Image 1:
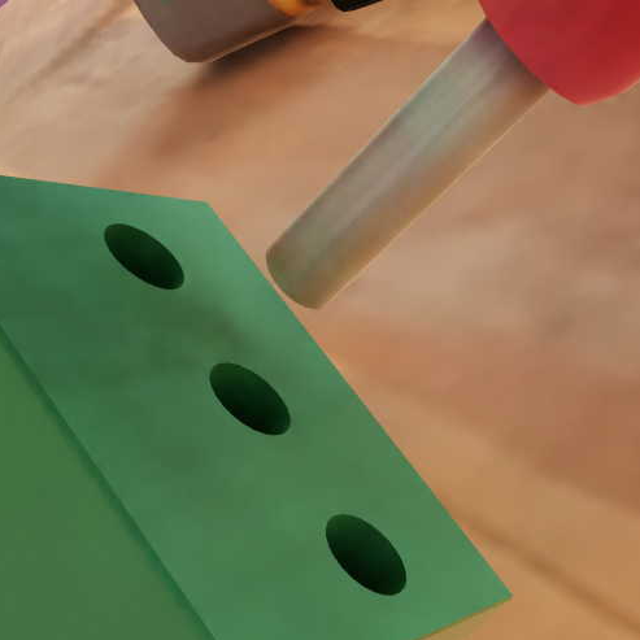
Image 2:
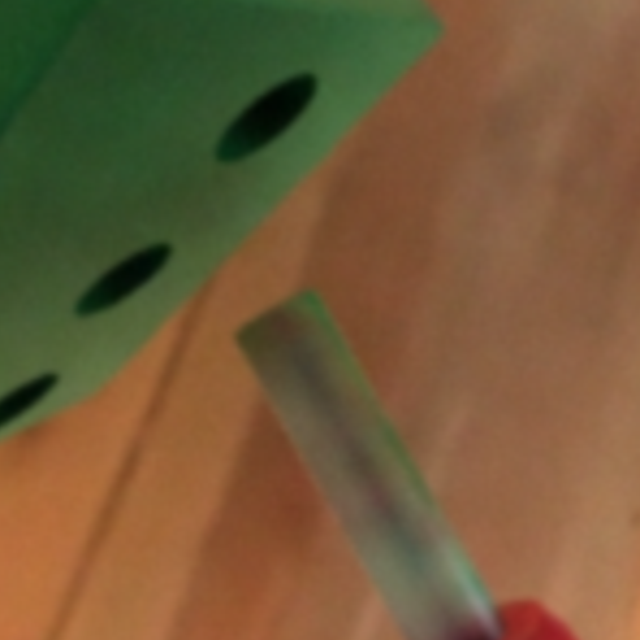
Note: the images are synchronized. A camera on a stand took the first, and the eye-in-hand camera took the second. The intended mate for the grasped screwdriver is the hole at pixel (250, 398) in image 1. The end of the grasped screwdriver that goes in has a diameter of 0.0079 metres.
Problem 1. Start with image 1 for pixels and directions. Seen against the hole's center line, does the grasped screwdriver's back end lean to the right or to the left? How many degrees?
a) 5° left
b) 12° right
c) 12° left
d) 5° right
d
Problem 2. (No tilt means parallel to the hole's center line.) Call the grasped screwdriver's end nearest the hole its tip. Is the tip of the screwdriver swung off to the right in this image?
No.
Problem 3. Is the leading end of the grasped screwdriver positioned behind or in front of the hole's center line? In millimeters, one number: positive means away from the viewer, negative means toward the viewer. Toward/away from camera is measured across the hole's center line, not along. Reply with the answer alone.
7
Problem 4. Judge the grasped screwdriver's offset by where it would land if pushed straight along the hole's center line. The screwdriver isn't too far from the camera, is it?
Yes, it is.
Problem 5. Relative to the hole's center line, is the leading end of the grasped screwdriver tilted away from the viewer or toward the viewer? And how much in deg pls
away, 8°
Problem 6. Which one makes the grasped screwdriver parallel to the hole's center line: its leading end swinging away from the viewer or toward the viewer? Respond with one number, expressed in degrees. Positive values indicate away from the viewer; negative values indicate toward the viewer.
-8
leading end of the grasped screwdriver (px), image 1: [296, 277]
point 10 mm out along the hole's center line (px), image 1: [312, 325]
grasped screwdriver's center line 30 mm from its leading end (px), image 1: [523, 47]
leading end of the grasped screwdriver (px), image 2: [274, 312]
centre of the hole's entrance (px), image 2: [124, 280]
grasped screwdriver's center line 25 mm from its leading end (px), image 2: [427, 583]
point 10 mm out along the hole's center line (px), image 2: [200, 375]
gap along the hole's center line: 10 mm
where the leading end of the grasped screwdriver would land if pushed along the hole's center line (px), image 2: [201, 221]
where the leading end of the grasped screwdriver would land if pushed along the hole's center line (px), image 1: [240, 347]
